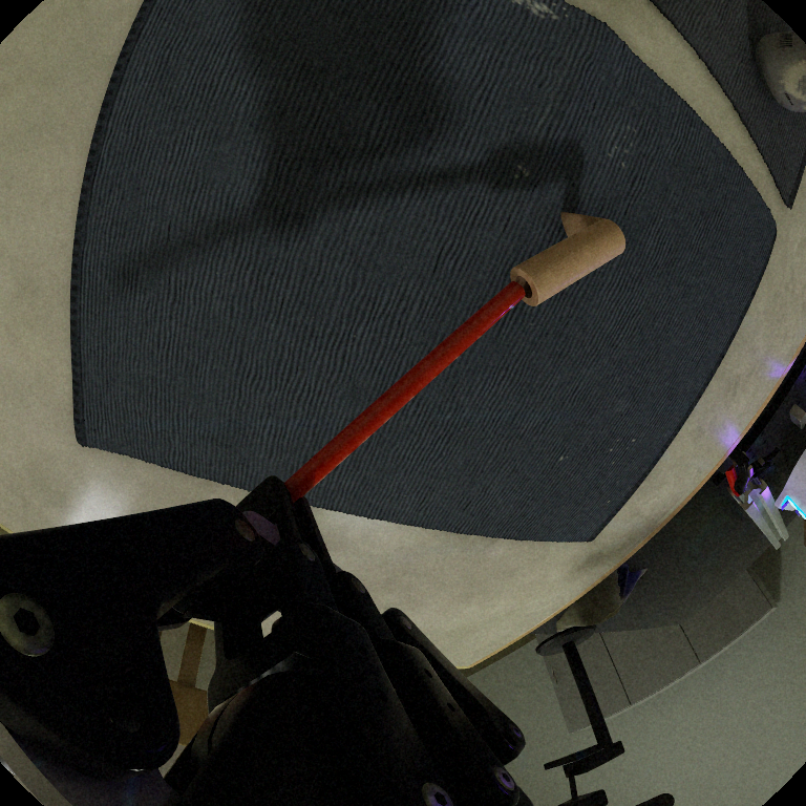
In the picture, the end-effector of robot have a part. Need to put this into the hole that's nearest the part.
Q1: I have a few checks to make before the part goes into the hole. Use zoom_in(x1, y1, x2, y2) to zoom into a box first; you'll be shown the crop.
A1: zoom_in(440, 230, 550, 340)
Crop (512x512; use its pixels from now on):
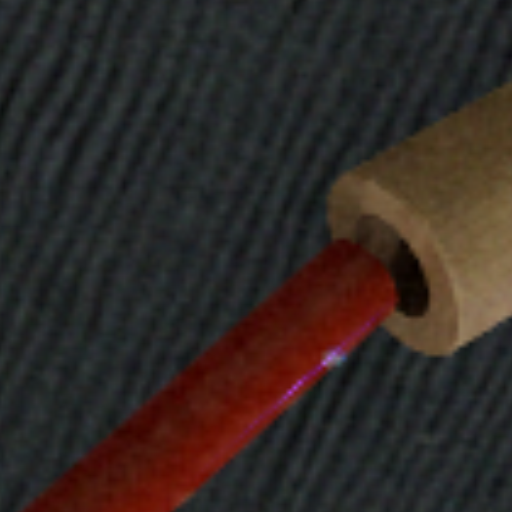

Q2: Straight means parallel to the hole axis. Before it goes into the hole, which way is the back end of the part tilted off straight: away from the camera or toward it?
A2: The back end is tilted 6.9° toward the camera.

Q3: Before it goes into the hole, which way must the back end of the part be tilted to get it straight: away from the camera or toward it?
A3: The back end must be tilted 6.9° away from the camera.

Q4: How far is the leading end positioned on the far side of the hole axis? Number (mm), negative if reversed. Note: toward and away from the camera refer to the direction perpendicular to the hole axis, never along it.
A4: 0.4
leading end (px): [362, 276]
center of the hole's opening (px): [391, 266]
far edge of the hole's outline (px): [369, 279]
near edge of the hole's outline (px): [414, 253]
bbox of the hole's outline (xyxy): [354, 214, 430, 318]
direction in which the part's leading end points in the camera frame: [0.74, -0.66, 0.13]
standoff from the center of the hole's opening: 2.6 mm
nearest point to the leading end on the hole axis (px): [367, 281]
